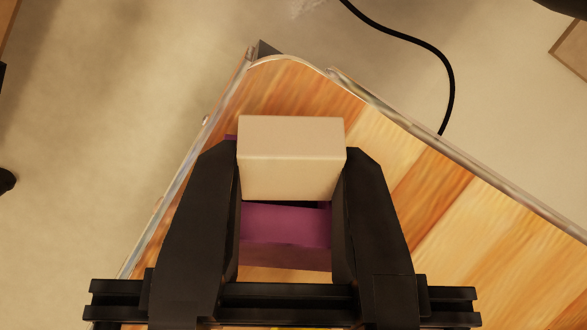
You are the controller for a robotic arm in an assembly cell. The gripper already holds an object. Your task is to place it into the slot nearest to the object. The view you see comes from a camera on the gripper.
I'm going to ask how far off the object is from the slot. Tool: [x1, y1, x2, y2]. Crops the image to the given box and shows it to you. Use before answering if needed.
[180, 90, 330, 240]
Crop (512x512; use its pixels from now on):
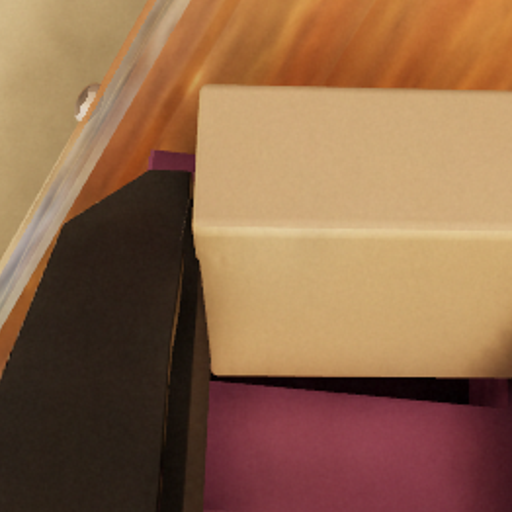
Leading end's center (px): x=363, y=314
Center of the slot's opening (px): x=359, y=329
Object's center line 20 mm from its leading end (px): x=374, y=220
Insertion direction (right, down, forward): [-0.16, 0.54, 0.83]
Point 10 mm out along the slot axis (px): x=374, y=277
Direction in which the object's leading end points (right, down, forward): [-0.06, 0.45, 0.89]
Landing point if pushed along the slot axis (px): x=360, y=327
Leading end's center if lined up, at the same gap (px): x=363, y=315

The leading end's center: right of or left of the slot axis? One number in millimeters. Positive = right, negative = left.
0.0

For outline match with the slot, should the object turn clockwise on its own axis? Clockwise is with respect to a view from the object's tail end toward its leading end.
Yes

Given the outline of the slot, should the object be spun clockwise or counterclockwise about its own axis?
Clockwise

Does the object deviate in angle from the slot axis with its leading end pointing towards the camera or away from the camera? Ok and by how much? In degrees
7.6° away

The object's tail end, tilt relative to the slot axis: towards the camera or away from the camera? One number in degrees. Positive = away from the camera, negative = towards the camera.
-7.6

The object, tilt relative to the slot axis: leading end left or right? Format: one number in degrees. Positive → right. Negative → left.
3.9

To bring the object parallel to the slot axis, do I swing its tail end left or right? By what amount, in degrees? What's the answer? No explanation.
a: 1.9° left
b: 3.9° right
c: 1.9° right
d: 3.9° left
b
